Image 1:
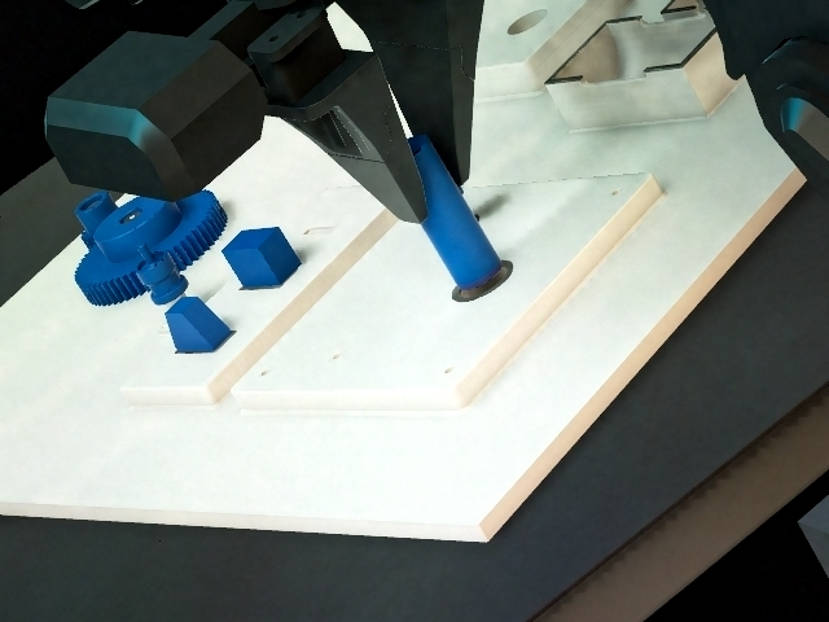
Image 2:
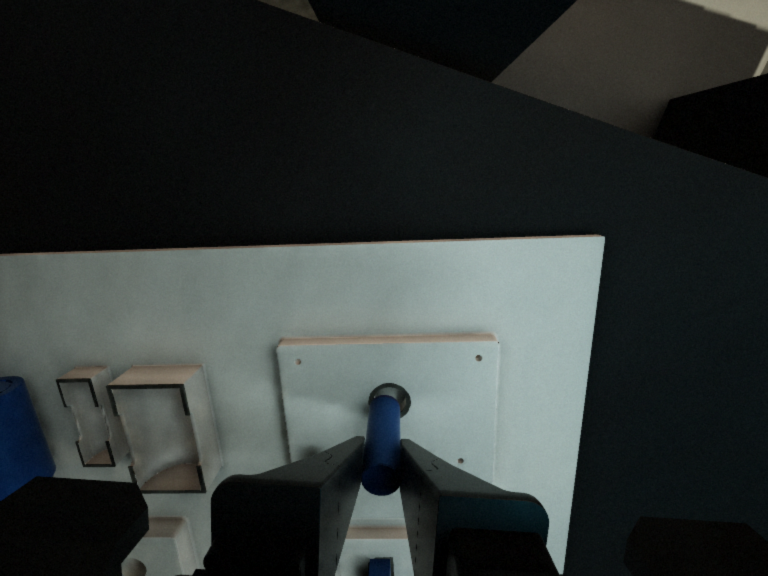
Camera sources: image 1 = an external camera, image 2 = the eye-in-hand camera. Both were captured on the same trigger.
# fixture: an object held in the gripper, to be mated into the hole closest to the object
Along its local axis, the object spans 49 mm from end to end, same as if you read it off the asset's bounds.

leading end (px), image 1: (480, 275)
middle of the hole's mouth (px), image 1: (482, 281)
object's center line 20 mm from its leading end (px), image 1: (450, 224)
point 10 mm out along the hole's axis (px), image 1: (468, 255)
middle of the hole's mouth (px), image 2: (389, 401)
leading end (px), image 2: (384, 407)
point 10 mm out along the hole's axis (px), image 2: (389, 413)
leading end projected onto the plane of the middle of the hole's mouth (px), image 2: (384, 407)
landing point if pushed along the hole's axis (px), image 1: (480, 276)
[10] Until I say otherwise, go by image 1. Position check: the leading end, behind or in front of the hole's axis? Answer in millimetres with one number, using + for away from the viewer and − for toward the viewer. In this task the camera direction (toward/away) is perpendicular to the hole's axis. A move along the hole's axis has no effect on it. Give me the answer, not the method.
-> 4.2
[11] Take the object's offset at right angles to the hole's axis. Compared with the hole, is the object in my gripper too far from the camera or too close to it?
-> It's too far from the camera.
